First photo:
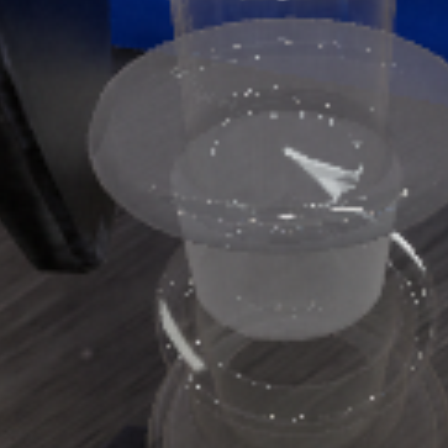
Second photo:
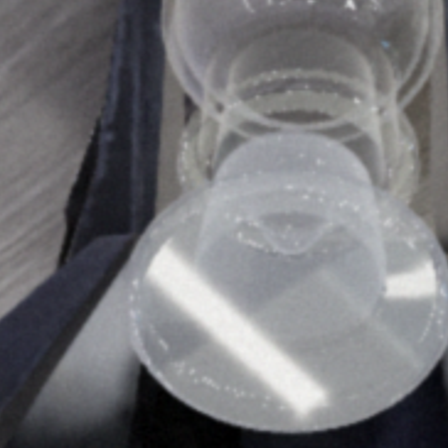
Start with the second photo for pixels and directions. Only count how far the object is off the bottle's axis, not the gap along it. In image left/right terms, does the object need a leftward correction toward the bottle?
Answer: No

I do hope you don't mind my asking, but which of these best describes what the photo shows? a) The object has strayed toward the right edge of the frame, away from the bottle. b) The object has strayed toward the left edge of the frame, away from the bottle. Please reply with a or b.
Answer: b

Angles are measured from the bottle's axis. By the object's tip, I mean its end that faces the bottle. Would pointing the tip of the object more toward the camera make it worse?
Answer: No

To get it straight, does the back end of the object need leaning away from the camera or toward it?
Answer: Away from the camera

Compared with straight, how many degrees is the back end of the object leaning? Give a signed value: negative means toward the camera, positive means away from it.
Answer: -9°
